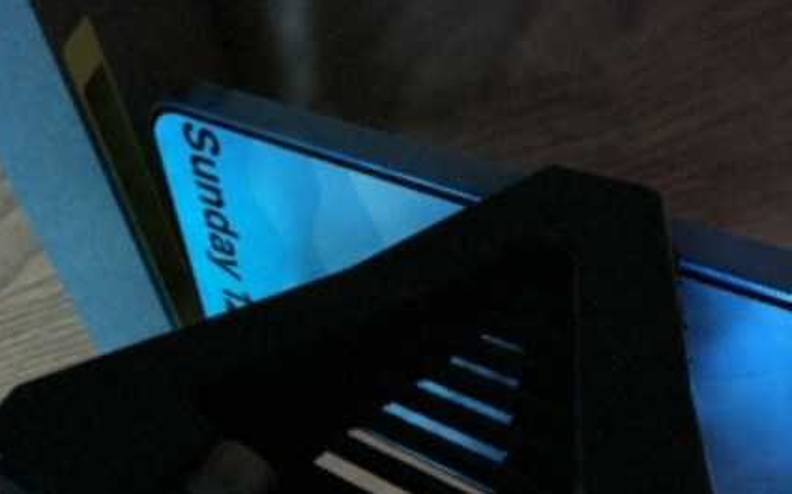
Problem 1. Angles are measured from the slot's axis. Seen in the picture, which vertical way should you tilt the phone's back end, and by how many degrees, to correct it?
Up, 18.8°

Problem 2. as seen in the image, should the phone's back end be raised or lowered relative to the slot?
it should be raised.

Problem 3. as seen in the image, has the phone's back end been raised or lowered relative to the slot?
it's been lowered.

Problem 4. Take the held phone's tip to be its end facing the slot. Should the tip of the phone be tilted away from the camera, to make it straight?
No

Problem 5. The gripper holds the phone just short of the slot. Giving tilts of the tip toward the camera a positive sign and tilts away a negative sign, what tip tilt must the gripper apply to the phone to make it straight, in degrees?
+12.3°
